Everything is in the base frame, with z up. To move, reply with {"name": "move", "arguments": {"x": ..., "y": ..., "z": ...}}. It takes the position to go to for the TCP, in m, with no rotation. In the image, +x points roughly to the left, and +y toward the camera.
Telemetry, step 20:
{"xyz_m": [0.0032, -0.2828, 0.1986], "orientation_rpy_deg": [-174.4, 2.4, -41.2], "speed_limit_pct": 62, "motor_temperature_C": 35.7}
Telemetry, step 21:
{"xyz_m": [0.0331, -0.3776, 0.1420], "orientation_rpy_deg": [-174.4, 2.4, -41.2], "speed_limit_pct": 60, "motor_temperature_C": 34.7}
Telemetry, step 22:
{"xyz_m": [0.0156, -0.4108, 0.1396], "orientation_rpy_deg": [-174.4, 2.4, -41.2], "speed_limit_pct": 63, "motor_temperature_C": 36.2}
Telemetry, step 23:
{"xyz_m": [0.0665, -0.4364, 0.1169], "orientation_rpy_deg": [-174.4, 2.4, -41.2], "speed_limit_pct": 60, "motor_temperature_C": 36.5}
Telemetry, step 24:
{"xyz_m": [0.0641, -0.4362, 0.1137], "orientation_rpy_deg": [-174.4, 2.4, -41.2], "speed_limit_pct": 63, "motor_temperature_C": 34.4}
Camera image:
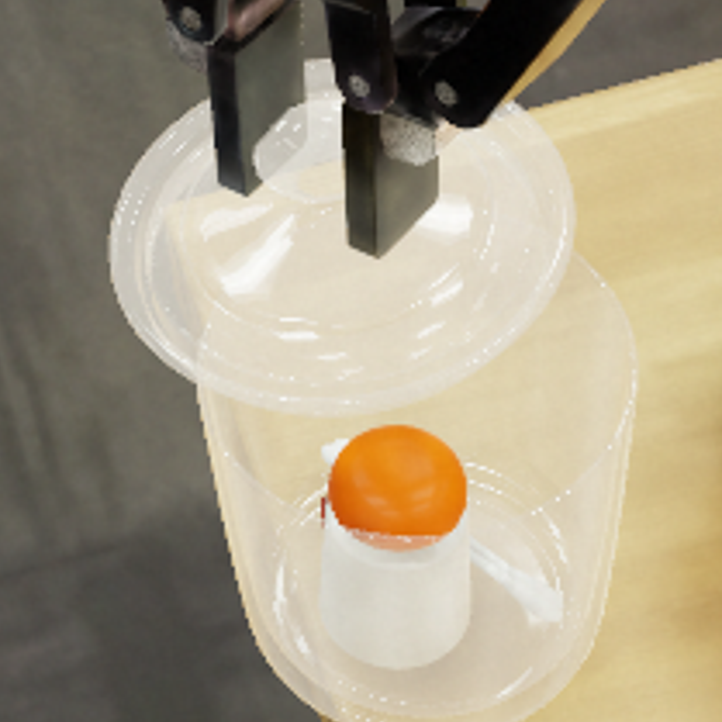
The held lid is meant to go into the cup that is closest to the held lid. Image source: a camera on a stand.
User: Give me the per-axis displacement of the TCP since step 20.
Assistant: [0.0609, -0.1534, -0.0849]
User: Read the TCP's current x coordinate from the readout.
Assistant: 0.0641 m
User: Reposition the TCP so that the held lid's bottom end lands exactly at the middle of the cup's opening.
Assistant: {"name": "move", "arguments": {"x": 0.0520, "y": -0.4192, "z": 0.0979}}
